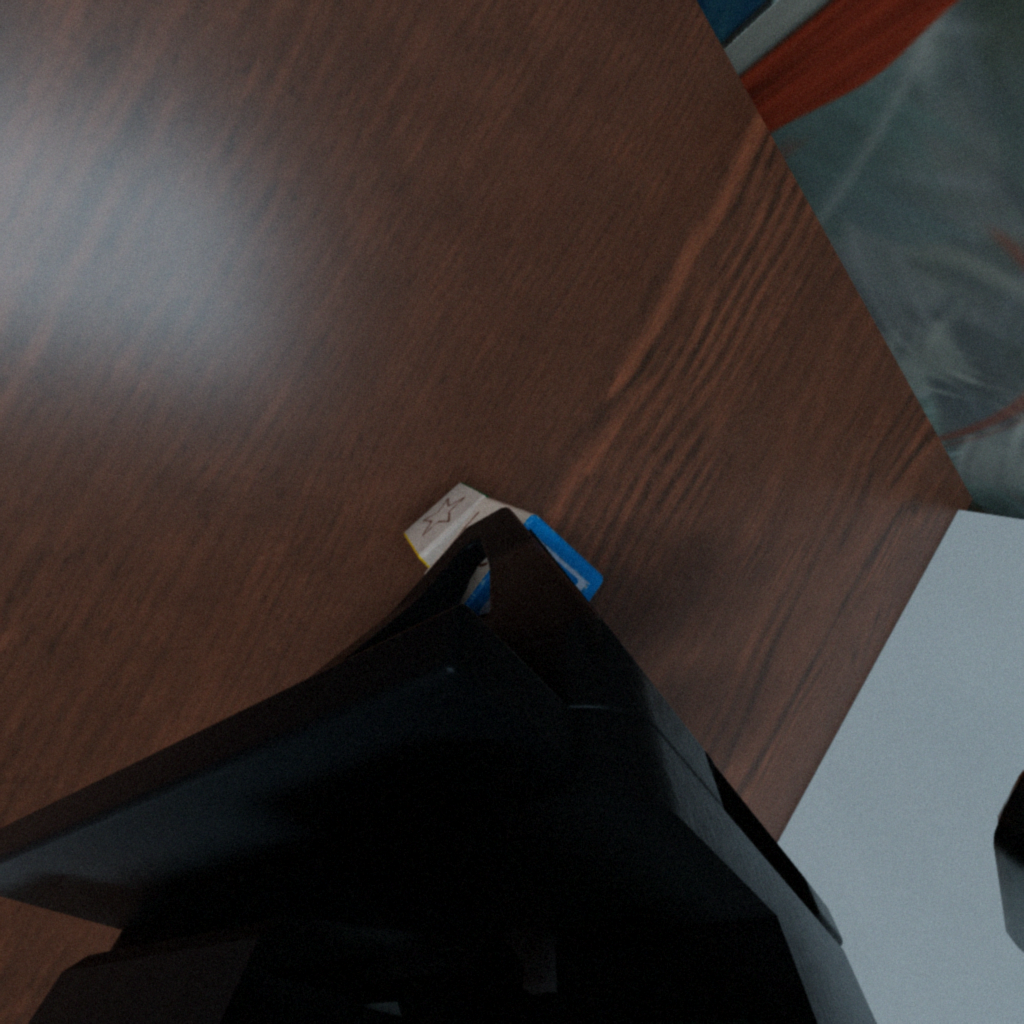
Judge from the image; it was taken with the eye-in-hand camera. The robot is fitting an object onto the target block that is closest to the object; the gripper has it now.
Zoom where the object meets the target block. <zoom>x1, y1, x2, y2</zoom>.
<zoom>360, 400, 620, 660</zoom>
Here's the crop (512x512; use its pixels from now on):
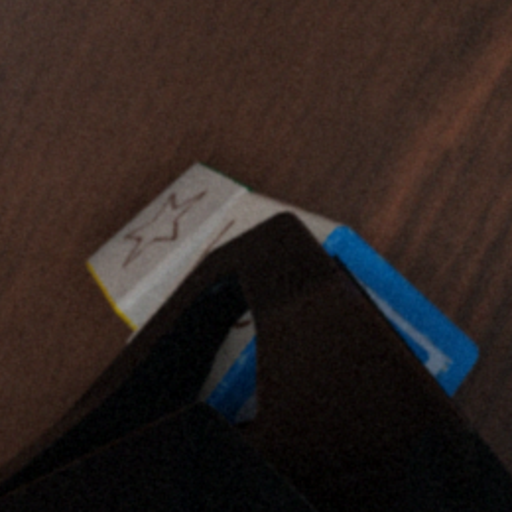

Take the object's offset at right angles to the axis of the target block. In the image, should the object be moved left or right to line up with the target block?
Right

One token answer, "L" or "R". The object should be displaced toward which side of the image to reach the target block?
R

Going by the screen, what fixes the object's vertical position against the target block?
Bring it lower

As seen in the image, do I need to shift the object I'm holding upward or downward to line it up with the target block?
downward

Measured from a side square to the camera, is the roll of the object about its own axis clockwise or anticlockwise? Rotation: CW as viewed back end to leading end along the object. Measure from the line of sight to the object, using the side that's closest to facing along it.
Clockwise

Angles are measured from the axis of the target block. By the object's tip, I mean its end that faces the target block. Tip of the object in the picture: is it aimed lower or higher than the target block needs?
lower

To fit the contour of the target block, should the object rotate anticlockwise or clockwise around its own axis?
Clockwise

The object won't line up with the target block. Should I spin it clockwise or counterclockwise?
Spin it 8.7° clockwise.

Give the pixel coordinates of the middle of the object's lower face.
(253, 318)

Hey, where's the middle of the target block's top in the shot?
(238, 307)

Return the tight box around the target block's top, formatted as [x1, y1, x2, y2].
[112, 184, 348, 422]

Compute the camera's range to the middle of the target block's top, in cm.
13.7 cm

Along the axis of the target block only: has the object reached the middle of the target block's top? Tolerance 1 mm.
No

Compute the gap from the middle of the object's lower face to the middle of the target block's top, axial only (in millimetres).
11.5 mm

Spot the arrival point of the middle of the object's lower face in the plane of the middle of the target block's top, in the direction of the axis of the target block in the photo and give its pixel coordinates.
(229, 296)
